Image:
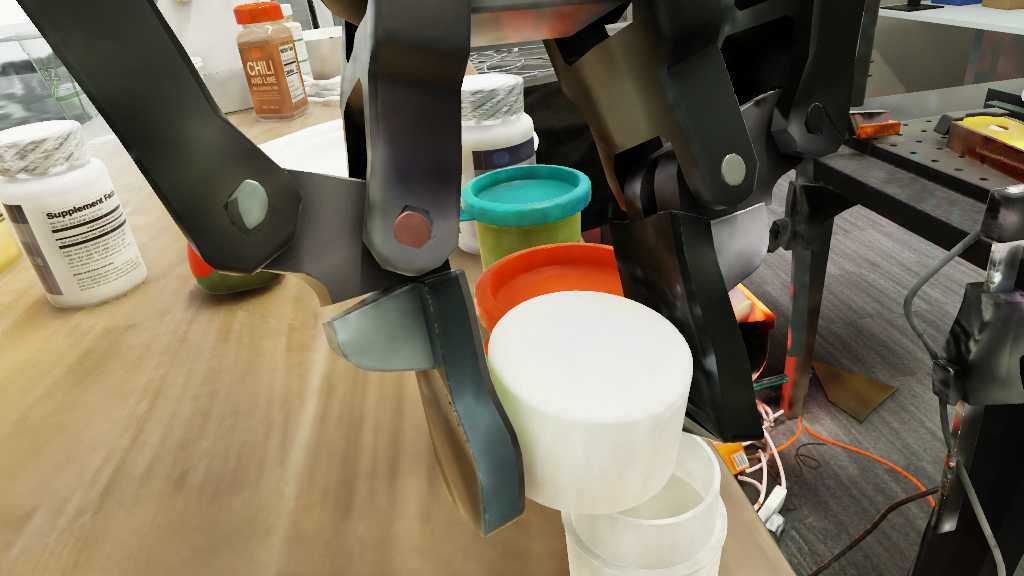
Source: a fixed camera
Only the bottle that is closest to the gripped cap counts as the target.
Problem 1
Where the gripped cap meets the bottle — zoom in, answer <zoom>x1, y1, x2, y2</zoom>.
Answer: <zoom>380, 116, 840, 576</zoom>
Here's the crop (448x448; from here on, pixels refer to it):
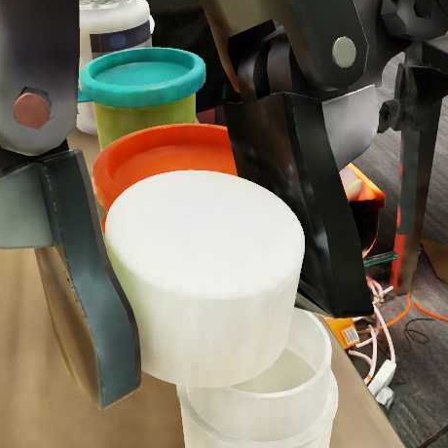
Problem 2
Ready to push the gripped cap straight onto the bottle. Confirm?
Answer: Not yet. Tilt the gripped cap's top 6.6° left and 4.3° to the far side, pivoting on its lower end. Move the gripped cap 11 mm right and 12 mm to the far side. Then guide it straight on.
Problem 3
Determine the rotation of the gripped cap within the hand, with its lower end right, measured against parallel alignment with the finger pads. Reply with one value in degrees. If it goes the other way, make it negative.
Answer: -0.8
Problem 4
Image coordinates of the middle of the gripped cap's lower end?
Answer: (194, 310)
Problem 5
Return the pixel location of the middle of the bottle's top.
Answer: (256, 339)
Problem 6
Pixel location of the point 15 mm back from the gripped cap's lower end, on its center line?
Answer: (201, 245)
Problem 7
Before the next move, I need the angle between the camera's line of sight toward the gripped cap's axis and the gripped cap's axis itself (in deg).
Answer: 44.3
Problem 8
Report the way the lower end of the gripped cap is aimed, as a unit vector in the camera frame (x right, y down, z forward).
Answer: [-0.02, 0.83, 0.55]
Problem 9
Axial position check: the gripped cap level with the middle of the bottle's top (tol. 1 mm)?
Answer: no
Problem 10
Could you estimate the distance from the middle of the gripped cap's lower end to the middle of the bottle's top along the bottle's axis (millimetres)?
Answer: 18
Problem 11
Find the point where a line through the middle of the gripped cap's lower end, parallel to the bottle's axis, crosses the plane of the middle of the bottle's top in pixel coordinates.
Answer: (198, 381)
